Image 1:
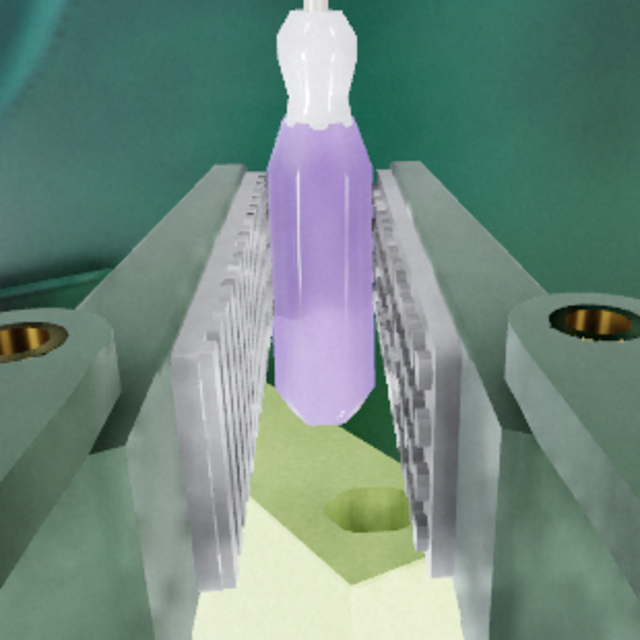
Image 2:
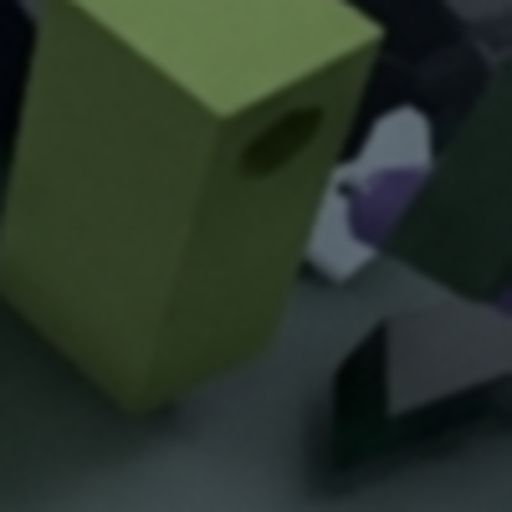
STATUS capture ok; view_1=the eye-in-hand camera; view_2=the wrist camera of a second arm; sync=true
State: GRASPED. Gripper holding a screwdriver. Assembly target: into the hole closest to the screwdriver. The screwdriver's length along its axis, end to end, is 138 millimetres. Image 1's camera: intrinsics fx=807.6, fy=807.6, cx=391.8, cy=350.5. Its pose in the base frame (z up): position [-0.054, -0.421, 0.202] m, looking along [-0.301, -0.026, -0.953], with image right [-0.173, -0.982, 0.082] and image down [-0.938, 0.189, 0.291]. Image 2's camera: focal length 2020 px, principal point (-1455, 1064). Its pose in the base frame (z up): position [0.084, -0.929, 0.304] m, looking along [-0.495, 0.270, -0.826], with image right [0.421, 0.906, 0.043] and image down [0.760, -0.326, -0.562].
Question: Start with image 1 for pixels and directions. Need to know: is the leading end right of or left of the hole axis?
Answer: left

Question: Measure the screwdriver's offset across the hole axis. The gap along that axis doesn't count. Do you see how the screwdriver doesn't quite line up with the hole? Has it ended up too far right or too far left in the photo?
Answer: It's ended up too far left.

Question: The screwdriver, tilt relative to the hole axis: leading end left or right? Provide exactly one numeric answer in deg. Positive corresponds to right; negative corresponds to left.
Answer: -1

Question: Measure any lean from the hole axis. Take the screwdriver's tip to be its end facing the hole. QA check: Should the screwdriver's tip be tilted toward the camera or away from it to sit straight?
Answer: The tip should be tilted 9° toward the camera.

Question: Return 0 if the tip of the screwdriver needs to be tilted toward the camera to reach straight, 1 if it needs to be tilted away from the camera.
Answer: 0
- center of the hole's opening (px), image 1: (373, 508)
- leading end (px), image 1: (325, 410)
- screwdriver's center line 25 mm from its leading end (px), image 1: (322, 270)
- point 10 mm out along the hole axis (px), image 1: (372, 456)
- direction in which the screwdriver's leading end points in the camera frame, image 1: [-0.02, 0.90, 0.44]
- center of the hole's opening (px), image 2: (278, 144)
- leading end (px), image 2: (370, 192)
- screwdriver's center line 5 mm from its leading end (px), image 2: (391, 202)
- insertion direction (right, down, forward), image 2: [-0.26, -0.80, 0.53]
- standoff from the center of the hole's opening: 18.5 mm
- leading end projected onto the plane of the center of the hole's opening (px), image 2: (306, 142)
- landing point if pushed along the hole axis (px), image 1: (328, 509)

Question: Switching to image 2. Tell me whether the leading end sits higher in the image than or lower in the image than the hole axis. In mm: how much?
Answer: 3.0 mm higher

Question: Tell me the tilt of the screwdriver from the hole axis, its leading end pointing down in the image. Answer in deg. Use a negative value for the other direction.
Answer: 8

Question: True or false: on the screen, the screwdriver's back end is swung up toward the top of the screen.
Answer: True
